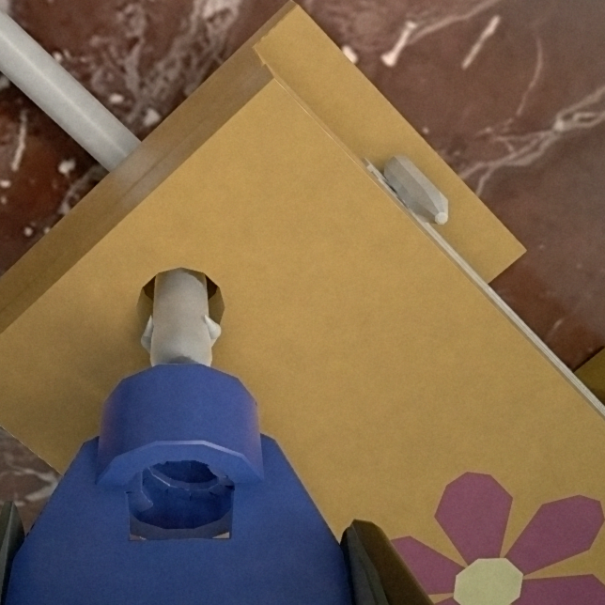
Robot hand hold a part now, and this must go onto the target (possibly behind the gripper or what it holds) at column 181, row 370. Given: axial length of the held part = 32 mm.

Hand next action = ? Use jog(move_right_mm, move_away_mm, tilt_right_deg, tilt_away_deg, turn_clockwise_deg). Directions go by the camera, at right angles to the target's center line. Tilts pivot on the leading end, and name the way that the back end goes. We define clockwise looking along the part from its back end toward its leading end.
jog(0.2, -2.6, 0, -16, 0)
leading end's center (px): (180, 413)
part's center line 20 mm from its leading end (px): (179, 558)
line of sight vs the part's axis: 52 degrees
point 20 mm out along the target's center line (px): (182, 465)
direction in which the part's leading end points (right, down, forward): [-0.03, -0.52, 0.85]
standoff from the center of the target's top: 6.3 mm
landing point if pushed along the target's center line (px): (180, 386)
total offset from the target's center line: 2.6 mm
